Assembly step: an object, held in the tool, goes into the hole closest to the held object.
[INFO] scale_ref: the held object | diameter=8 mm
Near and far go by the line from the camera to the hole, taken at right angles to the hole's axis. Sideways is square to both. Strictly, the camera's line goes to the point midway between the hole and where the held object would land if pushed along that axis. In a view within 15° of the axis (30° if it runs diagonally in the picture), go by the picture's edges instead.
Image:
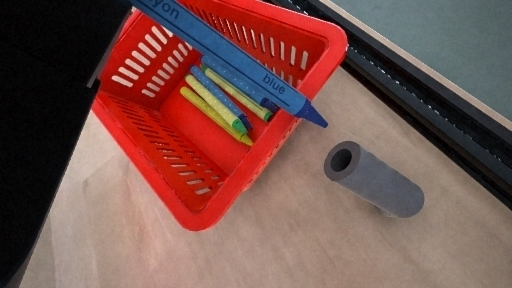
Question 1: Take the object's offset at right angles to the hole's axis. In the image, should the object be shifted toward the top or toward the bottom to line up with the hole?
Toward the bottom
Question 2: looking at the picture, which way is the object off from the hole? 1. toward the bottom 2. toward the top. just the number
2
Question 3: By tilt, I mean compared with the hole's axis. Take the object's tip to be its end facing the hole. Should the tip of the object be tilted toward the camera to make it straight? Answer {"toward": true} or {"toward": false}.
{"toward": false}
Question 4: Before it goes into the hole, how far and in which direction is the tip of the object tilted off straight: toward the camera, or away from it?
3° toward the camera
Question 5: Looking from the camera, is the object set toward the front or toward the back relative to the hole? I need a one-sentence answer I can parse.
It is set toward the back.
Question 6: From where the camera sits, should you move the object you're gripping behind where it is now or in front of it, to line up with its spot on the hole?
In front
